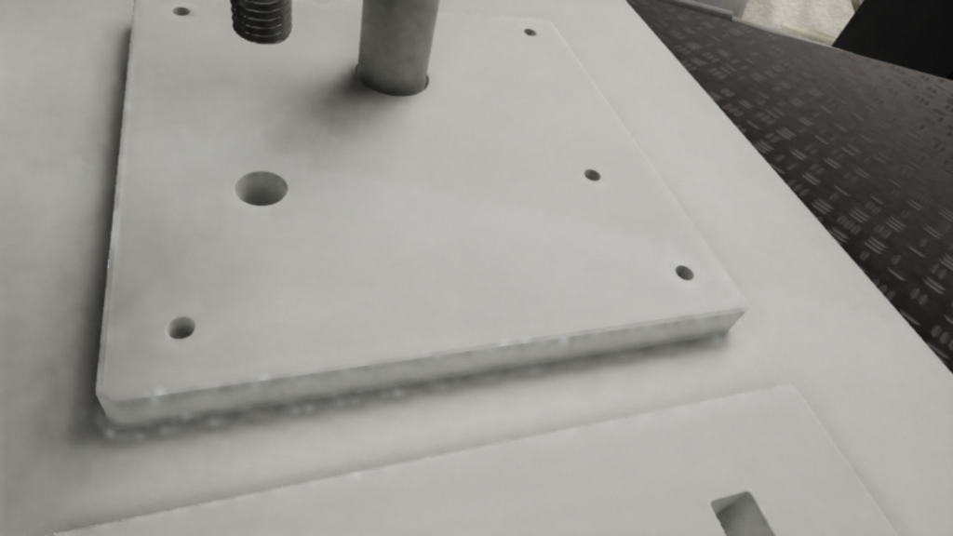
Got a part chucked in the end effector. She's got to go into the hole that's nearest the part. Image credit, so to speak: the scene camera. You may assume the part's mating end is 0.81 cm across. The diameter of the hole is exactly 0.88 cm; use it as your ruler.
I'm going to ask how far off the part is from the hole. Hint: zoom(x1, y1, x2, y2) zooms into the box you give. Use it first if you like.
zoom(50, 0, 390, 340)
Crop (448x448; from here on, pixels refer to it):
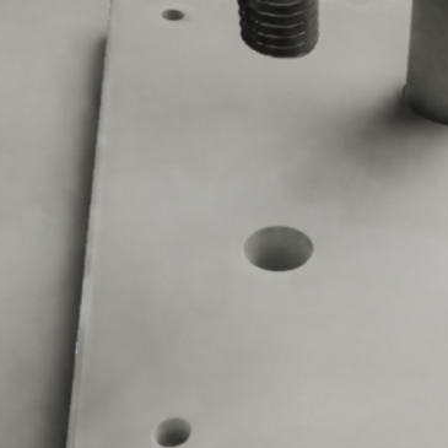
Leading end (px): (280, 38)
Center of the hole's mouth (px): (278, 247)
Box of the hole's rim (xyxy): [243, 226, 312, 270]
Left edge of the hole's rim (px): (243, 248)
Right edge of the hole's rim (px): (312, 247)
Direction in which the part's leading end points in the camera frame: [-0.24, 0.54, 0.80]
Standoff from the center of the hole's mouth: 29.8 mm
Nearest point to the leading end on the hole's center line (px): (264, 45)
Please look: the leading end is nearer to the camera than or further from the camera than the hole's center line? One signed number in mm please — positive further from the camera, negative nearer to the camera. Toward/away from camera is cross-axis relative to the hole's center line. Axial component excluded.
1.7
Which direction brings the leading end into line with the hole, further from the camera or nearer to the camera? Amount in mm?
Nearer, 1.7 mm
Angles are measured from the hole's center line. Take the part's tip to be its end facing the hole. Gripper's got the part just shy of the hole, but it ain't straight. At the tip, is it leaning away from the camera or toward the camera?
Away
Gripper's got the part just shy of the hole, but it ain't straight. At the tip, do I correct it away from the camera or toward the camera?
Toward
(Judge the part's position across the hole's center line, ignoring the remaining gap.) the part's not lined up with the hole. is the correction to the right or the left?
to the left
